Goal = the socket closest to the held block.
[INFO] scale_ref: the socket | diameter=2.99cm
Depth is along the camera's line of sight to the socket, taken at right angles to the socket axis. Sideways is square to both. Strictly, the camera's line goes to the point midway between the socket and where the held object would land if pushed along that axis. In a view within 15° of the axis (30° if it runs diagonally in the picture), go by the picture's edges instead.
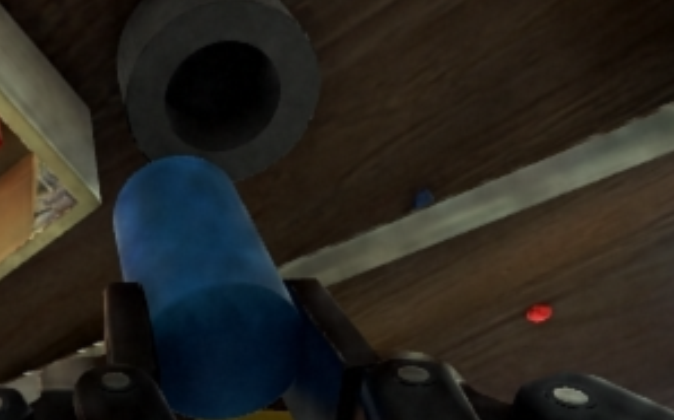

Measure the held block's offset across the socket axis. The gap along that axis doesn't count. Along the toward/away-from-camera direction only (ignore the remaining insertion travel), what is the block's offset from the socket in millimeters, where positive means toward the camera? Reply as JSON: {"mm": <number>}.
{"mm": -4.4}
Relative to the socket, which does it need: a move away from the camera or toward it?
toward
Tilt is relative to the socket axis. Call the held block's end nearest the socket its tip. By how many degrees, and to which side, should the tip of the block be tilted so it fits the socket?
2° to the right
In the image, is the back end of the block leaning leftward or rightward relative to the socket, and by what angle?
Rightward, 2°
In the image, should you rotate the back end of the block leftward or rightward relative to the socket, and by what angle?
Leftward, 2°
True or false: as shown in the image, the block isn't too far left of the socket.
False
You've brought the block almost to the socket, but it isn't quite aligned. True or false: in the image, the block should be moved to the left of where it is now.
False
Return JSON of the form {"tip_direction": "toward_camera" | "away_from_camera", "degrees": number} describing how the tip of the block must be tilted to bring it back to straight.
{"tip_direction": "toward_camera", "degrees": 3}
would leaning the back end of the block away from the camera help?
yes
